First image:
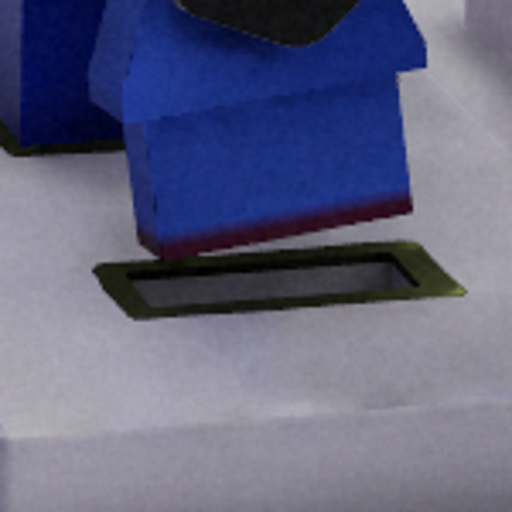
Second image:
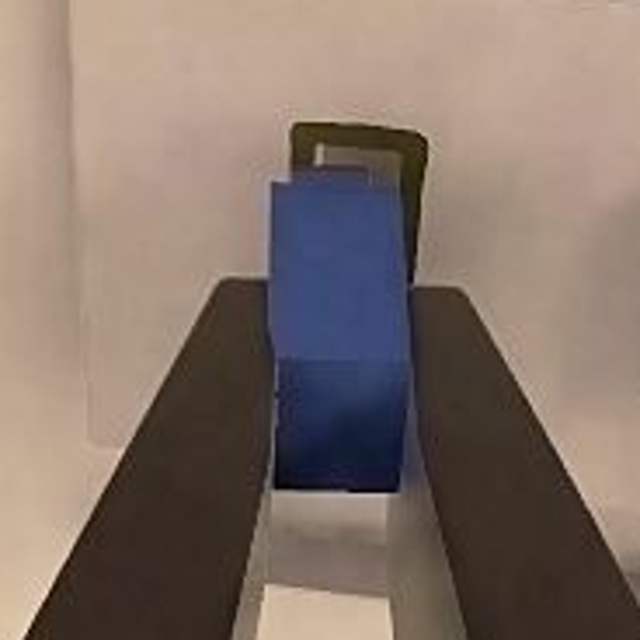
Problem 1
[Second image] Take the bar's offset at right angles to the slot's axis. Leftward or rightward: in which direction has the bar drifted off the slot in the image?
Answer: Leftward

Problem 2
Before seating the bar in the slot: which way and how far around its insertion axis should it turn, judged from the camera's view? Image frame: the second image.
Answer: clockwise 3°

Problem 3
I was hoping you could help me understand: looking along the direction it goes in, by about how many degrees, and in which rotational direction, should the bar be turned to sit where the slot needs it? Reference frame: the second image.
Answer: 3° clockwise

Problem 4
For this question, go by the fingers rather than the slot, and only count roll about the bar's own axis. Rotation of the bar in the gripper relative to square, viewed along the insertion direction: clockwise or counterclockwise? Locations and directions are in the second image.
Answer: Counterclockwise

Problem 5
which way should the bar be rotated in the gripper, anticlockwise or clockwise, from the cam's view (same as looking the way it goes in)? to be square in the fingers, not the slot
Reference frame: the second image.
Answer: clockwise

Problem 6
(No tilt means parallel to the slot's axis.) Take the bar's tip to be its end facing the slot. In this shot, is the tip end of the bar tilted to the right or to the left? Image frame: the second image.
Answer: It's tilted to the left.

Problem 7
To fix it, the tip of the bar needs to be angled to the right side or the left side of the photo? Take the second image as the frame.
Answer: It needs to be angled to the right side.

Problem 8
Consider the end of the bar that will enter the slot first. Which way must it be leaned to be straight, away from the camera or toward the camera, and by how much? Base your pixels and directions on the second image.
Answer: Toward the camera, 7°
